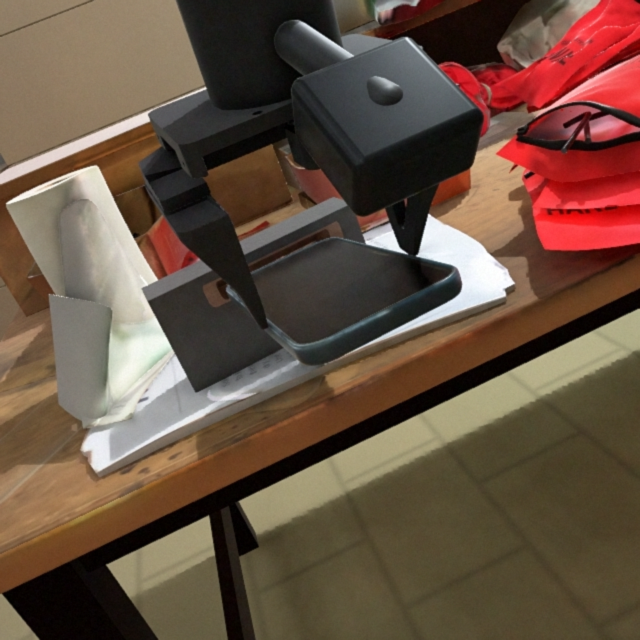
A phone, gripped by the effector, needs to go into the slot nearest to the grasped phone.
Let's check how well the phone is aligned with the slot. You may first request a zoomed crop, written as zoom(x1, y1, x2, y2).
zoom(160, 170, 470, 480)
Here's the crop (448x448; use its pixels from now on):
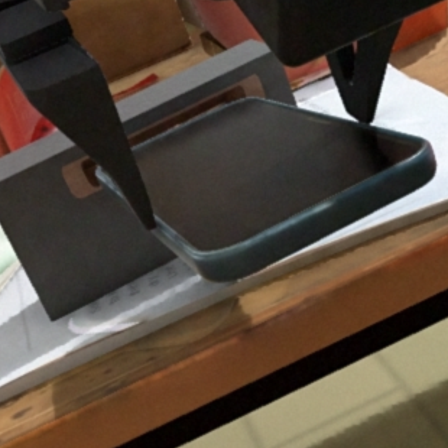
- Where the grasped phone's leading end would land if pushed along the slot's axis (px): [168, 135]
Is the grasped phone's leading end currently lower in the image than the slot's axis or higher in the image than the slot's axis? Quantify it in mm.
0.2 mm higher
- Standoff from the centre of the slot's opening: 8.6 mm
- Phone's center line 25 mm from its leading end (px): [189, 147]
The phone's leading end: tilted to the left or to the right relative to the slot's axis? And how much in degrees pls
1.9° right
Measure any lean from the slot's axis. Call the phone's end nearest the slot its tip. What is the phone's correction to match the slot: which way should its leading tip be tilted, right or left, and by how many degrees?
Left, 1.9 degrees
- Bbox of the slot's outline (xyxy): [81, 86, 248, 186]
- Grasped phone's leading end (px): [173, 139]
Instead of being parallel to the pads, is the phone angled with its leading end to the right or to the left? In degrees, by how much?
0.3° left
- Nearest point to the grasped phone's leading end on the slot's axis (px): [173, 140]
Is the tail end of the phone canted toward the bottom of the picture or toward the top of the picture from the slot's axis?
Up
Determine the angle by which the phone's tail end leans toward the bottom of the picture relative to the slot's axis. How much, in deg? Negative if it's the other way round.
-5.1
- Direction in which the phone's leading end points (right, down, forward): [-0.33, -0.20, 0.92]
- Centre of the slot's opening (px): [167, 136]
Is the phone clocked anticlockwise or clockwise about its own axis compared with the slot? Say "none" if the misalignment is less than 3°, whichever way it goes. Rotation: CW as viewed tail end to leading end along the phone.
none
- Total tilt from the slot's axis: 5.4°
